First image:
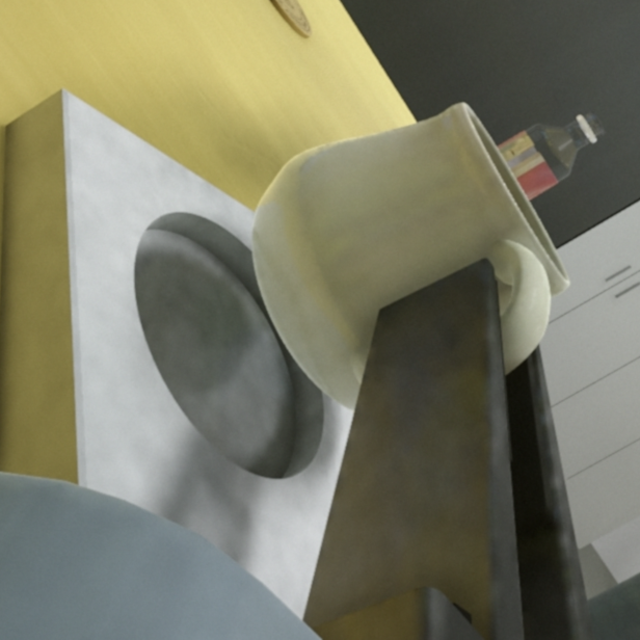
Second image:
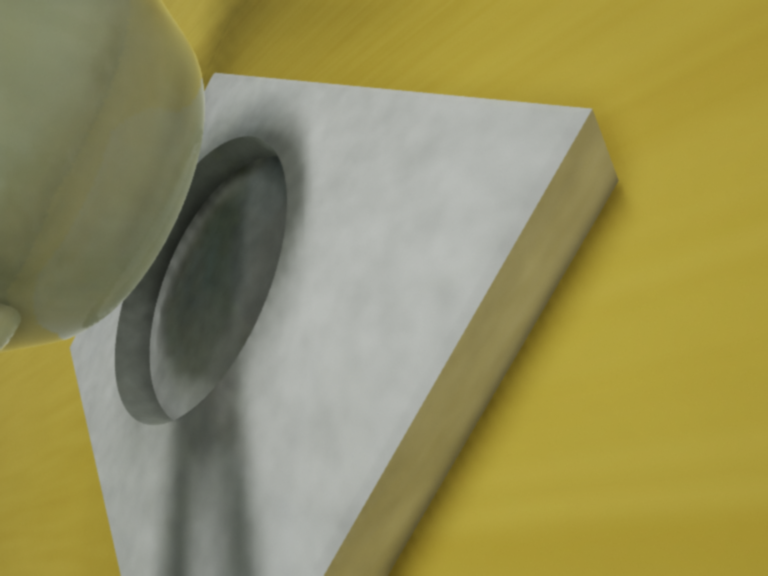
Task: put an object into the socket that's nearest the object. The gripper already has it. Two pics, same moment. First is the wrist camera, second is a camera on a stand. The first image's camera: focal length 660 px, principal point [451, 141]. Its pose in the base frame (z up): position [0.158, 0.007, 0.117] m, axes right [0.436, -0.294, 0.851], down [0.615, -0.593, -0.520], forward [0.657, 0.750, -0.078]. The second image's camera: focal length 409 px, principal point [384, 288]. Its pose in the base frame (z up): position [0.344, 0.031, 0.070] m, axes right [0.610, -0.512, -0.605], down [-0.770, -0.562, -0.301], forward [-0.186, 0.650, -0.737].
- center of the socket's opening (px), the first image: [241, 334]
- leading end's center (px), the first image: [317, 306]
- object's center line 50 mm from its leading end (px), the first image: [456, 226]
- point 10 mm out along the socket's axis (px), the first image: [269, 317]
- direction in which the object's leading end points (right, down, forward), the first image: [-0.86, 0.51, 0.11]
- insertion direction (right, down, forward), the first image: [-0.85, 0.52, 0.08]
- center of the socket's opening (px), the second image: [187, 269]
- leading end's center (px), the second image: [133, 195]
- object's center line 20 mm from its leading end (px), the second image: [33, 152]
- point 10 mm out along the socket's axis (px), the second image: [151, 256]
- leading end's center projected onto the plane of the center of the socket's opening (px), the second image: [206, 227]
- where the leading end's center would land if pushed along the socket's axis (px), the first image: [264, 337]

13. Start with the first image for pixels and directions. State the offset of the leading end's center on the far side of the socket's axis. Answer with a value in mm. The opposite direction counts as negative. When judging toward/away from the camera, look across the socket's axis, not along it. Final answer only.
12

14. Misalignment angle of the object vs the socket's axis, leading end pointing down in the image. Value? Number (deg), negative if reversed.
-1

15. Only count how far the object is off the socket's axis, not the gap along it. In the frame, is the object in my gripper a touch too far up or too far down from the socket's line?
down

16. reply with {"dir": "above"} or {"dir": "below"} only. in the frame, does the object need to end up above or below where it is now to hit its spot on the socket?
{"dir": "above"}

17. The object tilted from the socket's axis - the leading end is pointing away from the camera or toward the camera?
away

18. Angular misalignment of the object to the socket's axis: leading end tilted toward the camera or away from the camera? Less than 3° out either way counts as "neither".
neither
